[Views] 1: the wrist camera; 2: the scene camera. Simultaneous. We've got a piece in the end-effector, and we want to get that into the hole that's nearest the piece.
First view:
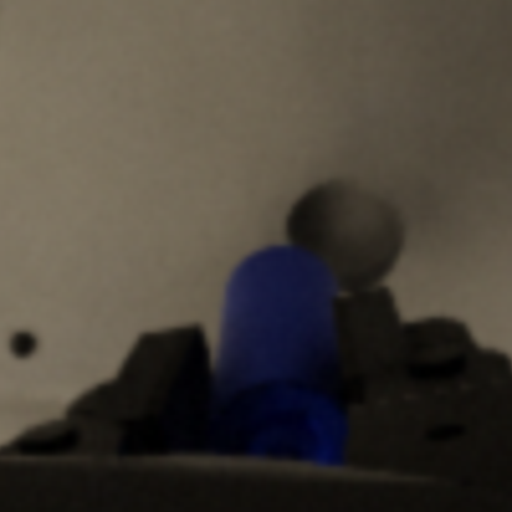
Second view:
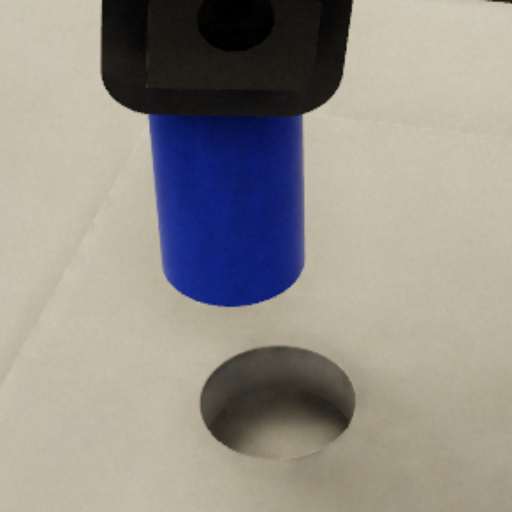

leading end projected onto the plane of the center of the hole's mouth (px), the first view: [282, 272]

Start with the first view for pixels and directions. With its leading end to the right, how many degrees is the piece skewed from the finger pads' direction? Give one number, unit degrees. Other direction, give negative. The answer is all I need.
0
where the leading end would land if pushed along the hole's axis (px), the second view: [239, 340]
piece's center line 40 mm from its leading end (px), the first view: [282, 420]
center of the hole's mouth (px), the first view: [344, 236]

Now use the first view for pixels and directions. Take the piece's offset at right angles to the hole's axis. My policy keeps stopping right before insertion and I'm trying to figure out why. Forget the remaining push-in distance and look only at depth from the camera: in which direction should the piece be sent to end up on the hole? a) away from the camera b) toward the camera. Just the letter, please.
b

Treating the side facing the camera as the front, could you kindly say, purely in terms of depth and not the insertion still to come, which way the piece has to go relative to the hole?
Toward the front
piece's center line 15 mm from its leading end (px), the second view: [227, 155]
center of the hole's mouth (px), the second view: [277, 399]
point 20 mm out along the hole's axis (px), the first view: [350, 280]
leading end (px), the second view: [233, 261]
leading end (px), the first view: [282, 300]
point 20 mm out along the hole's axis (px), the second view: [270, 265]

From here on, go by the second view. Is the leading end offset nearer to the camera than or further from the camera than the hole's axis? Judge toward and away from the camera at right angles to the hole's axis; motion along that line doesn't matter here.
further
